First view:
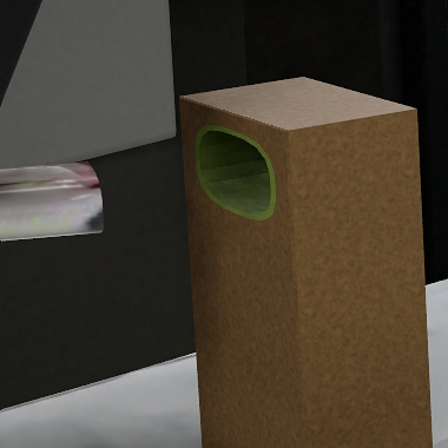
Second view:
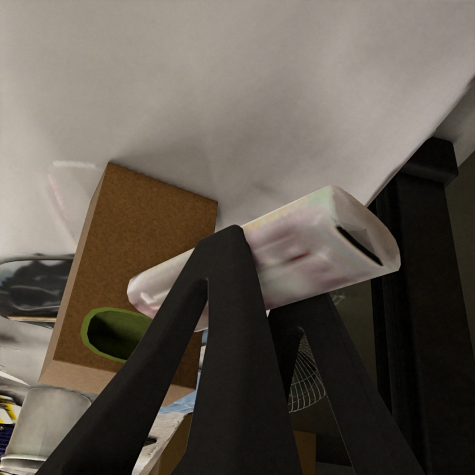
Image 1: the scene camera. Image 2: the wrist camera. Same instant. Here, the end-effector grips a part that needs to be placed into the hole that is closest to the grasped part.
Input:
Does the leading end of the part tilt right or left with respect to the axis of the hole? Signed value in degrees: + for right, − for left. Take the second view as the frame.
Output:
-18
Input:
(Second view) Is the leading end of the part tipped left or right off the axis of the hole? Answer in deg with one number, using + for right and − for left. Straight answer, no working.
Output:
-18
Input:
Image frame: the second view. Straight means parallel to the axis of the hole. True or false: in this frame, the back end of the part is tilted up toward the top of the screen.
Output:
False
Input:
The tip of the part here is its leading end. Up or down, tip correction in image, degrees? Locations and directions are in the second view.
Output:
Down 2°
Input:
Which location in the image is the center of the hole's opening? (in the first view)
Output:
(234, 172)
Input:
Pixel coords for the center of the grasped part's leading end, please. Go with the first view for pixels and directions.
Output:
(94, 196)
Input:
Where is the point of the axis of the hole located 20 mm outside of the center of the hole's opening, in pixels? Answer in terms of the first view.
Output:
(158, 185)
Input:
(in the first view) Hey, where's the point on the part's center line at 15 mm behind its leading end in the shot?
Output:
(29, 202)
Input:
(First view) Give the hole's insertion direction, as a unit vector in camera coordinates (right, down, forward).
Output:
[0.86, -0.16, 0.49]
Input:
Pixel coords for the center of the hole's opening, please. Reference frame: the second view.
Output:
(134, 338)
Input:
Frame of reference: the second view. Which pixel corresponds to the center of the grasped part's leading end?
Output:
(167, 304)
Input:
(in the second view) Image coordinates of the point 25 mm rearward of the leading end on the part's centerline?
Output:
(221, 284)
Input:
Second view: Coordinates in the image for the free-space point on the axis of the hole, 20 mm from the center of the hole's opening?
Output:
(152, 321)
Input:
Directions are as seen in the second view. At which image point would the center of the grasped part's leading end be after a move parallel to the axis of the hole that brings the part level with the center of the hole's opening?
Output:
(133, 338)
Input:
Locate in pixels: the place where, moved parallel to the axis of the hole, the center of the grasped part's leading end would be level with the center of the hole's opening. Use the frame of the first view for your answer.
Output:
(235, 172)
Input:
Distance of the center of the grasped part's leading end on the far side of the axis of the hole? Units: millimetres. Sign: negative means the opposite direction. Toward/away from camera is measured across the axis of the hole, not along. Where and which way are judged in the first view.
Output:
0
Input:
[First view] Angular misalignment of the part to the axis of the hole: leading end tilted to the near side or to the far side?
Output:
near side
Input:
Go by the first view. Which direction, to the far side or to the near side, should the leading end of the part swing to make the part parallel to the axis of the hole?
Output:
far side
